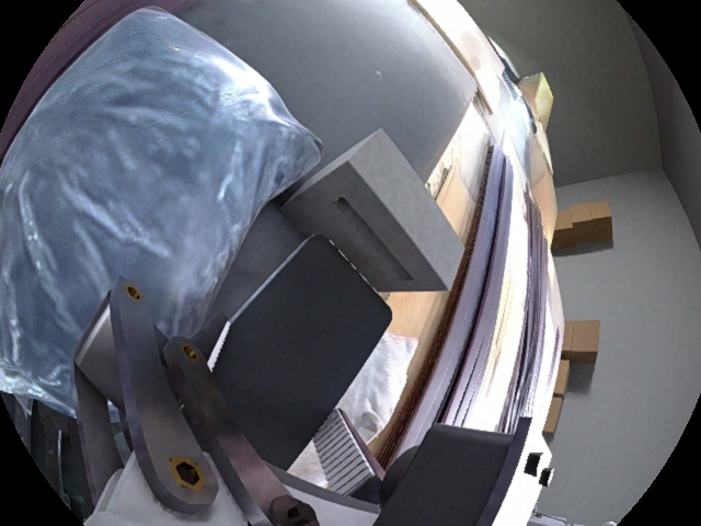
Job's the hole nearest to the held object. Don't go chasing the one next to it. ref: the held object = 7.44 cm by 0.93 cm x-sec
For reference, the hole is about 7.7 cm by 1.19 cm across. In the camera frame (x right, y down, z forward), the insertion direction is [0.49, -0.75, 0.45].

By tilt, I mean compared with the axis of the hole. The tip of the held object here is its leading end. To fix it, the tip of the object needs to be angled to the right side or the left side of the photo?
It needs to be angled to the left side.
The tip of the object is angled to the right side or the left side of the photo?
It is angled to the right side.
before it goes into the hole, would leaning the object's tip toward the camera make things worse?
no
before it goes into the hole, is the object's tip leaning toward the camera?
no
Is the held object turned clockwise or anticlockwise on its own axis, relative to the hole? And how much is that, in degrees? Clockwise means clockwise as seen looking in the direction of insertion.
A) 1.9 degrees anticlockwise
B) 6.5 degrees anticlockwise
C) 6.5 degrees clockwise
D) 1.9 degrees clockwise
B
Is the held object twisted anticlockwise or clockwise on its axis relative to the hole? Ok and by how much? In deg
6.5 degrees anticlockwise
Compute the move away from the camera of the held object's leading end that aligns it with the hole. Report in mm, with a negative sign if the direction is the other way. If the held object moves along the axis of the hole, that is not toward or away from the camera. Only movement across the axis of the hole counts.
-4.3
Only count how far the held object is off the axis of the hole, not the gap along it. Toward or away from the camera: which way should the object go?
Toward the camera
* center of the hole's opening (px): (376, 243)
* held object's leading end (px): (357, 274)
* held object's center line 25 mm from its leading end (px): (334, 305)
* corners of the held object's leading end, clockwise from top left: (317, 236), (324, 232), (394, 309), (385, 310)
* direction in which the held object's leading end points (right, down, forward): [0.54, -0.67, 0.51]
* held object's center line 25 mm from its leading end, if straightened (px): (336, 307)
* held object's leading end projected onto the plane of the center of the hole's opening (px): (375, 246)
